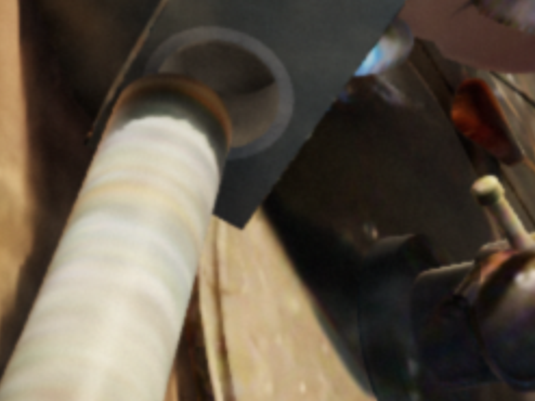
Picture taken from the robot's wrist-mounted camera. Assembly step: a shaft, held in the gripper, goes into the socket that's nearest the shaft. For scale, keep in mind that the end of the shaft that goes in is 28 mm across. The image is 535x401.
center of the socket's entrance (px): (216, 95)
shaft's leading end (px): (173, 123)
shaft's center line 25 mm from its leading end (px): (152, 184)
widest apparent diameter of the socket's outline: 126 px
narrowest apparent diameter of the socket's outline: 106 px
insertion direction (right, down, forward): [0.21, -0.47, 0.85]
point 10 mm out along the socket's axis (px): (209, 117)
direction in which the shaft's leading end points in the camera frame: [0.20, -0.48, 0.86]
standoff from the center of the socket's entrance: 1 mm
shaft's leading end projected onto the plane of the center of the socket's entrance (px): (174, 120)

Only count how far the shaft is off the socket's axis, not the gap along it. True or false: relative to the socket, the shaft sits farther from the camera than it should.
True

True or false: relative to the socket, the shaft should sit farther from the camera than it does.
False

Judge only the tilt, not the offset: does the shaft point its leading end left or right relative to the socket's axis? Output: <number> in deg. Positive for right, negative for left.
-1

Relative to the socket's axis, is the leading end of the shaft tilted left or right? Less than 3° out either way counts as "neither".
neither
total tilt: 1°
